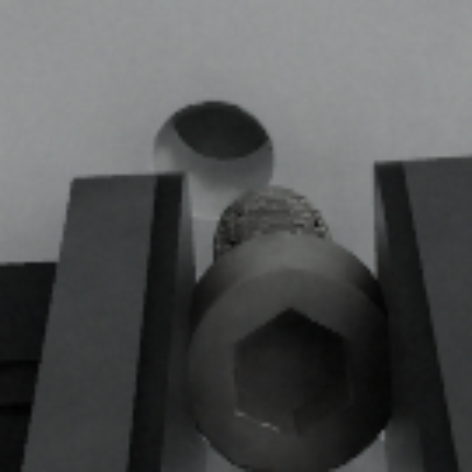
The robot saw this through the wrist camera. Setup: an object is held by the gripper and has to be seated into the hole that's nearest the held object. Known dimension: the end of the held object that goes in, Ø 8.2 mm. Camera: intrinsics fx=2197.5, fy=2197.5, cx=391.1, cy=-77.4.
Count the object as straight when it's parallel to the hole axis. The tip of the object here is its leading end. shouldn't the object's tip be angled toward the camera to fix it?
yes
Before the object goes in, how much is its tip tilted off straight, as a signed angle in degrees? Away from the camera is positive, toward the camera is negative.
+6°
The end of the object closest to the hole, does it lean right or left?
It leans left.
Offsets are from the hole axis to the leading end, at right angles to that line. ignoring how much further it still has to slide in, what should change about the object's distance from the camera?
make it closer
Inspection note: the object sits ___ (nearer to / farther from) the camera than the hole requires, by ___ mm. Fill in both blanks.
Farther from, 1.3 mm
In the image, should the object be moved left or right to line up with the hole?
Left
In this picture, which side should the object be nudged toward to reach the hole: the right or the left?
It should be nudged toward the left.
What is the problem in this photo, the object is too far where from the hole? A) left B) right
B
